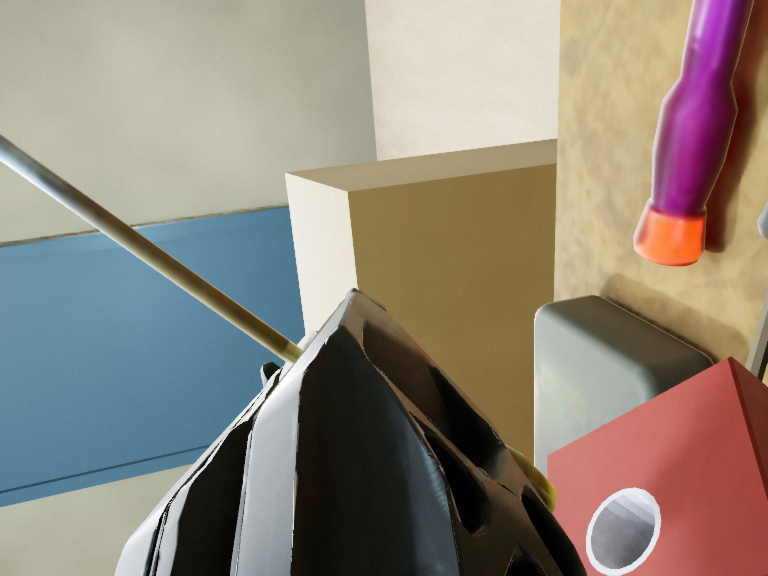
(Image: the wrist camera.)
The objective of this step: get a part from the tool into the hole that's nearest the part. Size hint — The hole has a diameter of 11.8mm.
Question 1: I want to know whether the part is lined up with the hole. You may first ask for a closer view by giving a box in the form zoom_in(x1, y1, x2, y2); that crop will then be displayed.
zoom_in(480, 366, 690, 576)
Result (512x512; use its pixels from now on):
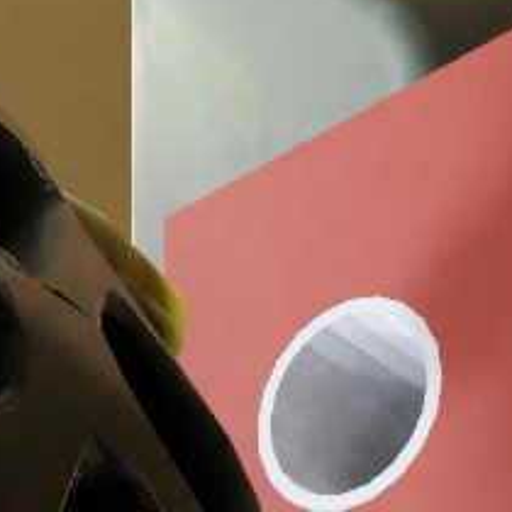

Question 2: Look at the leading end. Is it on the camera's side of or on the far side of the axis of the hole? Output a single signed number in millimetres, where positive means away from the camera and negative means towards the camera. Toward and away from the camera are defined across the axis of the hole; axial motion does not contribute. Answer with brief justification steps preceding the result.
Leading end at (134, 344), hole at (345, 400)
Gap along the axis ≈ 16.4 mm
Pushed straight in, it lands at (329, 472)
Its miss has a component of 22.7 px towards the camera
Scale that way ≈ 12.3 px/mm
Offset = 22.7 / 12.3 = 1.8 mm
So: -1.8

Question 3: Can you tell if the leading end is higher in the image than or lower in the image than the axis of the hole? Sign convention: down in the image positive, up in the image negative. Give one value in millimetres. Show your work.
Leading end at (134, 344), hole at (345, 400)
Gap along the axis ≈ 16.4 mm
Pushed straight in, it lands at (329, 472)
Its miss has a component of 68.9 px down in the image
Scale that way ≈ 16.66 px/mm
Offset = 68.9 / 16.66 = 4.1 mm
So: 4.1

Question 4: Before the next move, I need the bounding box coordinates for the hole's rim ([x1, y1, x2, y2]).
[270, 311, 427, 495]

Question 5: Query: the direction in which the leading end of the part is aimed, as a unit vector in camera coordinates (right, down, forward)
[0.79, 0.54, 0.30]

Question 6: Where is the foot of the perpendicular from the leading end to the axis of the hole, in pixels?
(156, 271)
